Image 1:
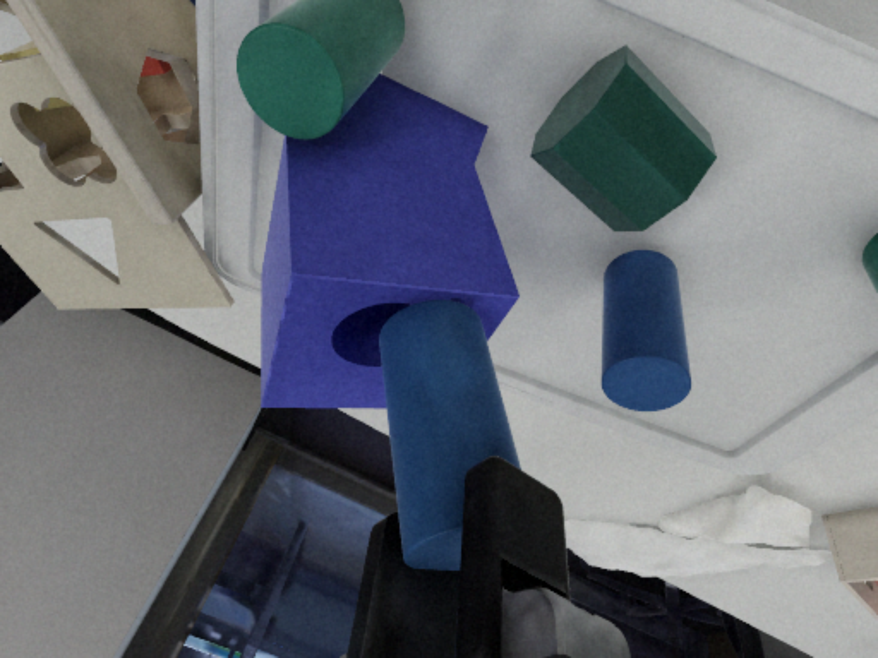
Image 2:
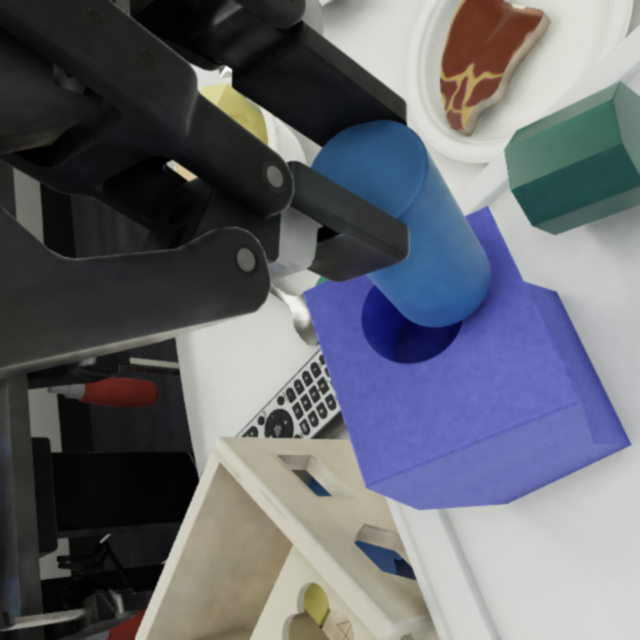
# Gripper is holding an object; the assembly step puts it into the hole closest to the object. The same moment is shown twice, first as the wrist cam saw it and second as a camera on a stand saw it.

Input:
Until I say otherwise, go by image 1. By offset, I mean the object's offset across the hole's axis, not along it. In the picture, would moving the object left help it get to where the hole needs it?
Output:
Yes
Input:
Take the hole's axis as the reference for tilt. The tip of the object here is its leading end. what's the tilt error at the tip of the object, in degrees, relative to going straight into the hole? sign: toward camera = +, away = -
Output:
-3.5°
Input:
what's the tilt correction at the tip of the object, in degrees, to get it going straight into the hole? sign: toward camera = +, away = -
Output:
+3.5°
